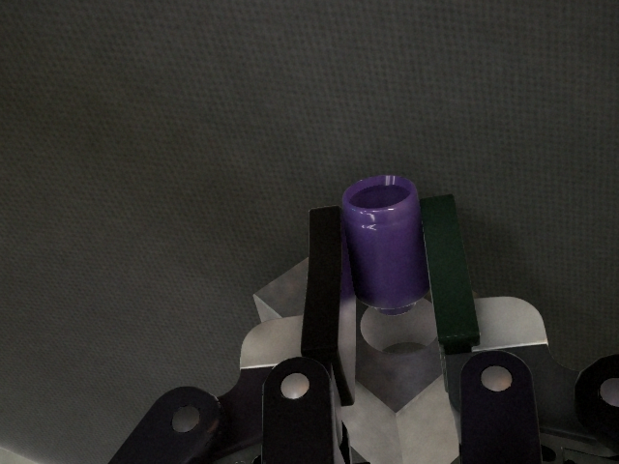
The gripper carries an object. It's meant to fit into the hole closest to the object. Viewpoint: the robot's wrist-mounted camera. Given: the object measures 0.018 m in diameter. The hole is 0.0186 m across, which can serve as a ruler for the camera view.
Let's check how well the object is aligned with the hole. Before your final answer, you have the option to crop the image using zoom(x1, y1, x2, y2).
zoom(270, 120, 550, 400)
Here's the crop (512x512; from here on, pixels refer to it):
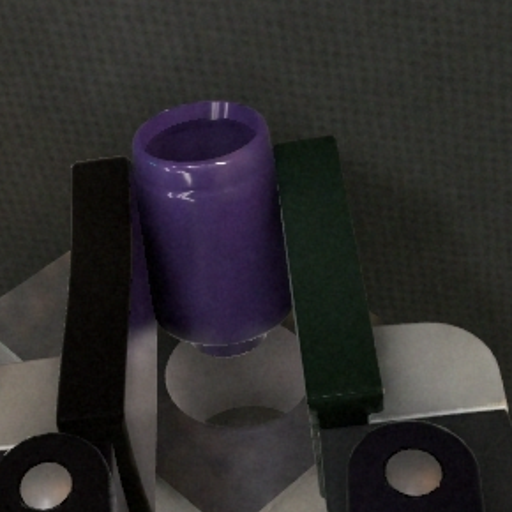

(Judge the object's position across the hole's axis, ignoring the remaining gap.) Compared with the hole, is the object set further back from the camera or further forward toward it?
Further back

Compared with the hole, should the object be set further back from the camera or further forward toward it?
Further forward

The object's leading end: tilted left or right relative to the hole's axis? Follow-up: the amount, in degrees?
right, 0.5°

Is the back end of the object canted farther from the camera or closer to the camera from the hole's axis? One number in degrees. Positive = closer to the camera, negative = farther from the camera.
-8.8

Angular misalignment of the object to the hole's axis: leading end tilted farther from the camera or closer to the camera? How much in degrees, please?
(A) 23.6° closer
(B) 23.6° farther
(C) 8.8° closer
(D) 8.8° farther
C
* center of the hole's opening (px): [238, 370]
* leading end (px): [228, 335]
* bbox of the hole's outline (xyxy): [165, 318, 312, 428]
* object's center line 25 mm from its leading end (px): [203, 165]
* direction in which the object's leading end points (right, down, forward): [0.18, 0.84, 0.51]
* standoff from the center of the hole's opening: 3.7 mm
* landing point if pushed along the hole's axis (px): [231, 355]
